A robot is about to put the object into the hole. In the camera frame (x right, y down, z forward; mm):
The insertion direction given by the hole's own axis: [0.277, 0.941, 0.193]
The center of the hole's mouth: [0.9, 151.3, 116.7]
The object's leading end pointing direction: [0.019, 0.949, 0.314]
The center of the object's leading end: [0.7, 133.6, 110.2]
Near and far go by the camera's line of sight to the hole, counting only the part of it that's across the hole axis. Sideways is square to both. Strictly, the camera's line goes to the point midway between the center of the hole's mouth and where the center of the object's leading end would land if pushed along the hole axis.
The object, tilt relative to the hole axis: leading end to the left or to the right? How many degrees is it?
10 deg left
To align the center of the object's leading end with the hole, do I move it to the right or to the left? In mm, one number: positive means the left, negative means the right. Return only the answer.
3
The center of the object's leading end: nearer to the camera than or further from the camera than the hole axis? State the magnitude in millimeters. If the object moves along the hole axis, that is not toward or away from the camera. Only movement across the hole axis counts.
5 mm nearer
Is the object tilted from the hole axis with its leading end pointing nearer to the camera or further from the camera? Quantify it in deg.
13 deg further
